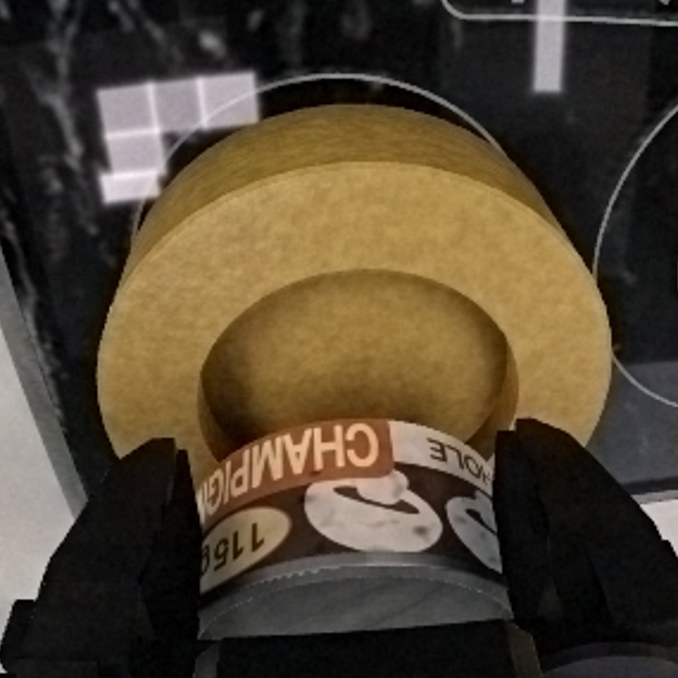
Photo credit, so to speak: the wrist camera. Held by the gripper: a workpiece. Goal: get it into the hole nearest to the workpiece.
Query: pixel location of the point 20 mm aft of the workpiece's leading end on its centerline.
[353, 605]

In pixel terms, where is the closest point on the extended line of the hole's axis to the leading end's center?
[364, 450]

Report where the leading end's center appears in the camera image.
[347, 519]

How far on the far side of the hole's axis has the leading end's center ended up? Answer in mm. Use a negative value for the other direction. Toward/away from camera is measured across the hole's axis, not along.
19.5

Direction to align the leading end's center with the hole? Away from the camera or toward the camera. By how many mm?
Toward, 19.5 mm

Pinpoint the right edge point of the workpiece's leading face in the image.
[499, 504]

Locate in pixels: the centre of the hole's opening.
[359, 410]

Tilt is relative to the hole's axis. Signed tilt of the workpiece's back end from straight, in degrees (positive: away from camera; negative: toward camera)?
+7°

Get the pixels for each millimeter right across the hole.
5.0

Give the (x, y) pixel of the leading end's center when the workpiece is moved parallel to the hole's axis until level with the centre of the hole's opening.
[344, 480]

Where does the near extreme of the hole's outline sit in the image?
[347, 269]

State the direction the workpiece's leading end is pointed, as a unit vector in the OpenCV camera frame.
[-0.04, -0.69, 0.72]

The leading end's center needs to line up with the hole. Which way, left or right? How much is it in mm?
Right, 4.5 mm

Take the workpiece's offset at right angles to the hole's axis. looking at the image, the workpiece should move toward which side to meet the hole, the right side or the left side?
the right side

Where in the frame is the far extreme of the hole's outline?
[368, 517]

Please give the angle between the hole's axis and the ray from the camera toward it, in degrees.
41 deg
